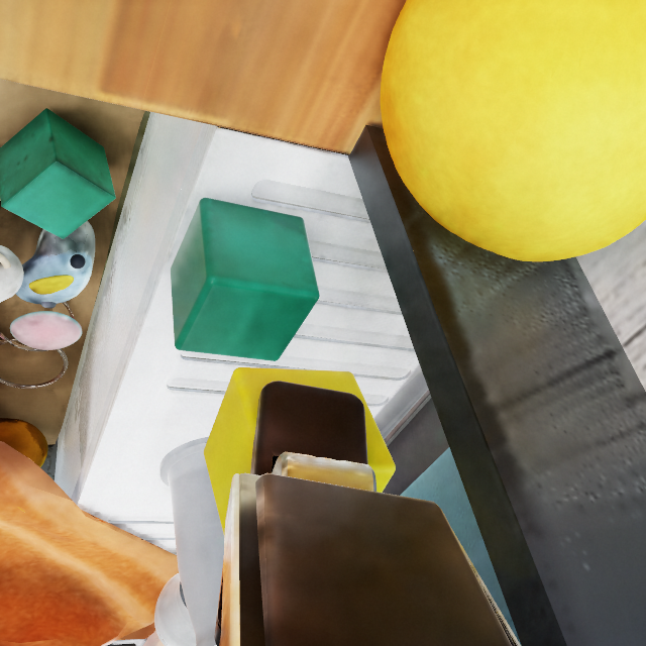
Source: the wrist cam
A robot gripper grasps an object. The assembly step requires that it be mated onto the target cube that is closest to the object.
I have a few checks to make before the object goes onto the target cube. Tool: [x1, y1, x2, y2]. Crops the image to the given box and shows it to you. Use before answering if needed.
[110, 210, 410, 510]
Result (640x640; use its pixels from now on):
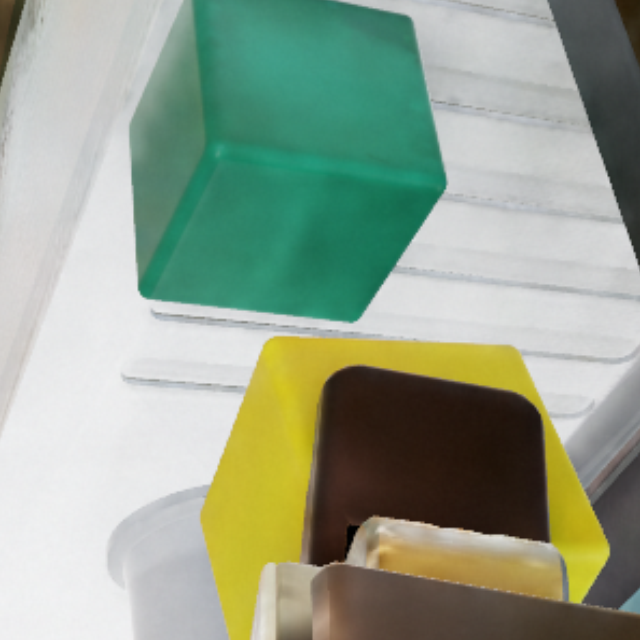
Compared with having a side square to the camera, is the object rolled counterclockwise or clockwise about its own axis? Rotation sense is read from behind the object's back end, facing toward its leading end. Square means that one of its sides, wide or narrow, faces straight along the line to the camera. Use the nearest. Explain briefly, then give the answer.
Across its leading end, its midline runs from (225, 426) to (475, 428)
Square to the camera, that would run from (226, 473) to (483, 382)
So it's rolled about 30° clockwise
Answer: Clockwise
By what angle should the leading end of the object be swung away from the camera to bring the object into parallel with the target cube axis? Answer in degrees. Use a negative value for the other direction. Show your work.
Leading end at (355, 427)
10 mm back along its center line: (379, 497)
If it were straight, that would be at (369, 507)
The difference has a component of 6.5 px closer to the camera
At about 4.41 px/mm, that's 6.5 / 4.41 = 1.5 mm
Its back end leans asin(1.5 / 10) = 9° that way, so its leading end points farther from the camera
Answer: -9
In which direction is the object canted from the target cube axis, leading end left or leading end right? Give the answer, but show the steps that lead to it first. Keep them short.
Leading end at (355, 427)
10 mm back along its center line: (379, 497)
If it were straight, that would be at (369, 507)
The difference has a component of 11.9 px right
At about 9.45 px/mm, that's 11.9 / 9.45 = 1.3 mm
Its back end leans asin(1.3 / 10) = 7° that way, so its leading end points left
Answer: Left
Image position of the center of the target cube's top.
(293, 247)
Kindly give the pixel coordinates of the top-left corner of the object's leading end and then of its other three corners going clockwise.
(263, 328), (522, 338), (433, 511), (192, 514)
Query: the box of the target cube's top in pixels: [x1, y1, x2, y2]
[137, 150, 454, 329]
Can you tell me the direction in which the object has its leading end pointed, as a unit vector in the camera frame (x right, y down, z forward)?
[-0.30, -0.67, 0.68]
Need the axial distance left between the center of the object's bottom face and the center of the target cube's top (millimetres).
25.5
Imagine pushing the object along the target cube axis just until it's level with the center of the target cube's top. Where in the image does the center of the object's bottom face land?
(324, 244)
